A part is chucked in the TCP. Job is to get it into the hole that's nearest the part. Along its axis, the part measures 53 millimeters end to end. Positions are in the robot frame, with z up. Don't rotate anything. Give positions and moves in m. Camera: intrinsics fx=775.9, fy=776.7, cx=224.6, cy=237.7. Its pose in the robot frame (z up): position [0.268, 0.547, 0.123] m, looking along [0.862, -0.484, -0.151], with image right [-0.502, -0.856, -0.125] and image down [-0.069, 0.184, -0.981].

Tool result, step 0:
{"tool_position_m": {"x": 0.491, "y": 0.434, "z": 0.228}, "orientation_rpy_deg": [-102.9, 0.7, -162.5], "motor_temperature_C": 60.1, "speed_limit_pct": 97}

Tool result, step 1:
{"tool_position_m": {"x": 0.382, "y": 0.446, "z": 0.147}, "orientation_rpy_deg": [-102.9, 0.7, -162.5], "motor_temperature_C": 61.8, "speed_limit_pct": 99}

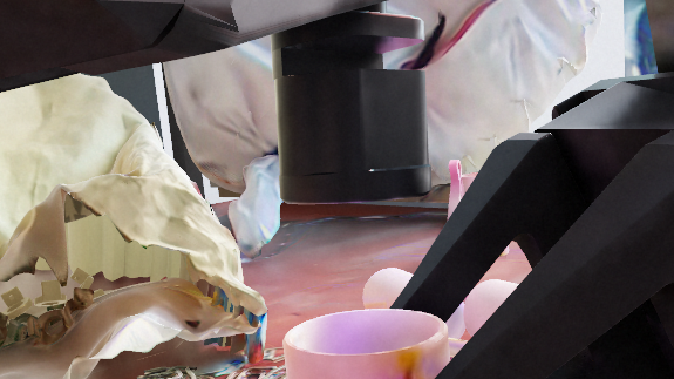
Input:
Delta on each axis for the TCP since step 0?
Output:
{"x": -0.109, "y": 0.012, "z": -0.081}

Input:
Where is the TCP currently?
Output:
{"x": 0.382, "y": 0.446, "z": 0.147}
